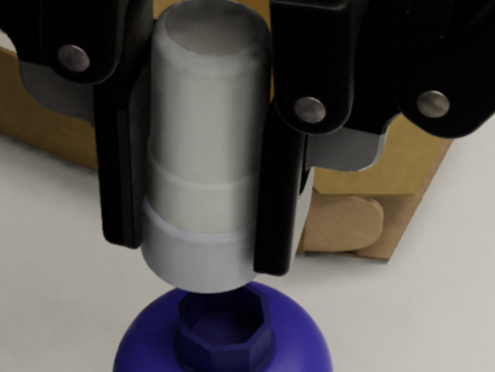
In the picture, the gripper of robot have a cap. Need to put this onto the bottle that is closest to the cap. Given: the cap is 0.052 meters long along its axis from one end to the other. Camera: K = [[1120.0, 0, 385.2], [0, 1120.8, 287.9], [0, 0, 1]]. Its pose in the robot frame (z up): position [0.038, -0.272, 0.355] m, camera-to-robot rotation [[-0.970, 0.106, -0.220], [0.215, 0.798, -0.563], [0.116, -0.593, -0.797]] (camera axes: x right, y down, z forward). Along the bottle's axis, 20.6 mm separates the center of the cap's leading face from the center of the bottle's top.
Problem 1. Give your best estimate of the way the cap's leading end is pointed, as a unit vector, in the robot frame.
[0.04, 0.07, -1.00]
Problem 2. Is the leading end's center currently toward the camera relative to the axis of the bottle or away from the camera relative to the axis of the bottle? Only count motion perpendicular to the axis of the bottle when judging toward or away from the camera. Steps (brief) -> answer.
Leading end at x=207, y=245, bottle at x=224, y=312
Gap along the axis ≈ 20.6 mm
Pushed straight on, it lands at x=208, y=307
Its miss has a component of 5.8 px away from the camera
Scale that way ≈ 3.94 px/mm
Offset = 5.8 / 3.94 = 1.5 mm
So: Away
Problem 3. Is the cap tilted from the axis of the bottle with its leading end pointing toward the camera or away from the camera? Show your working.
Leading end at x=207, y=245
50 mm back along its center line: x=212, y=32
If it were straight, that would be at x=203, y=47
The difference has a component of 15.6 px away from the camera
At about 4.26 px/mm, that's 15.6 / 4.26 = 3.7 mm
Its upper end leans asin(3.7 / 50) = 4° that way, so its leading end points toward the camera
So: Toward
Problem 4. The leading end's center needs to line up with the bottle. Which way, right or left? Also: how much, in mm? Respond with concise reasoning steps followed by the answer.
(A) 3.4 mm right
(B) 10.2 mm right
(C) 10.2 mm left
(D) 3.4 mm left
Leading end at x=207, y=245, bottle at x=224, y=312
Gap along the axis ≈ 20.6 mm
Pushed straight on, it lands at x=208, y=307
Its miss has a component of 16.6 px left
Scale that way ≈ 4.87 px/mm
Offset = 16.6 / 4.87 = 3.4 mm
So: A
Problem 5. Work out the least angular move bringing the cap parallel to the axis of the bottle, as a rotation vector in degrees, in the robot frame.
[-4, 2, 0]
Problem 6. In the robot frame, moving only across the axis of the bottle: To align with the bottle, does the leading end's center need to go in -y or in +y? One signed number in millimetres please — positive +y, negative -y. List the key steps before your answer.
Move right ≈ 3.4 mm, along [-0.99, 0.12, 0.00]
Move away from the camera ≈ -1.5 mm, along [-0.12, -0.99, 0.00]
y: 3.4 × 0.12 + -1.5 × -0.99 = 1.9 mm
So: 1.9
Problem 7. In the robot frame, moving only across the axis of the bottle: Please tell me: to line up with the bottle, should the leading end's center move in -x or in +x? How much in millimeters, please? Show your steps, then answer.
Move right ≈ 3.4 mm, along [-0.99, 0.12, 0.00]
Move away from the camera ≈ -1.5 mm, along [-0.12, -0.99, 0.00]
x: 3.4 × -0.99 + -1.5 × -0.12 = -3.2 mm
So: -x, 3.2 mm
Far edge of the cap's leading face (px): x=206, y=199
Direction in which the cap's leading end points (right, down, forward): [-0.14, 0.65, 0.75]
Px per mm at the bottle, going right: 4.9
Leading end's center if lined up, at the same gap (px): x=224, y=251
